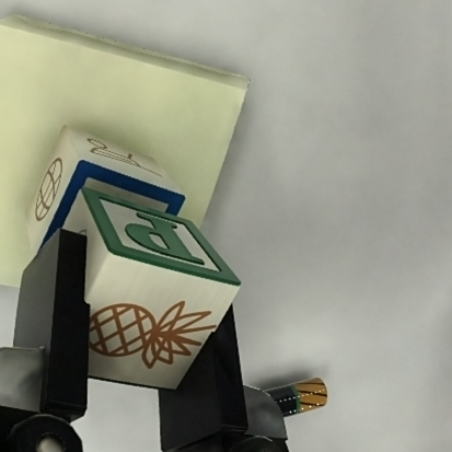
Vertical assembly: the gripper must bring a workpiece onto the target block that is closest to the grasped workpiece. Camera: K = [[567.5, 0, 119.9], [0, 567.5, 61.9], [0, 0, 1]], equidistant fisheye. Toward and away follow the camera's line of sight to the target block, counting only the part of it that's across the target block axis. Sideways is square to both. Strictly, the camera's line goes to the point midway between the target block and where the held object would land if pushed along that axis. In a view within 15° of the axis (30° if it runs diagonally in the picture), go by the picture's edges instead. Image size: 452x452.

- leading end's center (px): (112, 256)
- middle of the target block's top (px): (111, 230)
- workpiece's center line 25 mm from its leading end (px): (141, 317)
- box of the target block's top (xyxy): [33, 158, 187, 292]
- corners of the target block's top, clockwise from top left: (80, 158), (187, 195), (138, 292), (33, 264)
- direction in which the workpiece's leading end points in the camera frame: [-0.24, -0.19, 0.95]
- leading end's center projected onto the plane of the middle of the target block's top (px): (107, 244)
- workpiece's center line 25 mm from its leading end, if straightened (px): (140, 316)
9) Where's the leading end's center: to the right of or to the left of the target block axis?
left
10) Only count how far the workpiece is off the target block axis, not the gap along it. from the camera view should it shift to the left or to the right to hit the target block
to the right
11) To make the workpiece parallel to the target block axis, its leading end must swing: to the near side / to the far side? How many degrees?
far side, 1 deg
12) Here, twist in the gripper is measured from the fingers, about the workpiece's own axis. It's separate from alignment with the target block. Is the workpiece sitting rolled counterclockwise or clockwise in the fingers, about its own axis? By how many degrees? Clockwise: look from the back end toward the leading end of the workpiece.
0 deg
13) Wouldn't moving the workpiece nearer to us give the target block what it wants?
Yes
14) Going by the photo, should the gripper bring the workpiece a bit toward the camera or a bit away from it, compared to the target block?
A bit toward the camera, 3 mm.
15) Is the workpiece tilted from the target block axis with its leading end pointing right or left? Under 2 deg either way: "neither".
neither
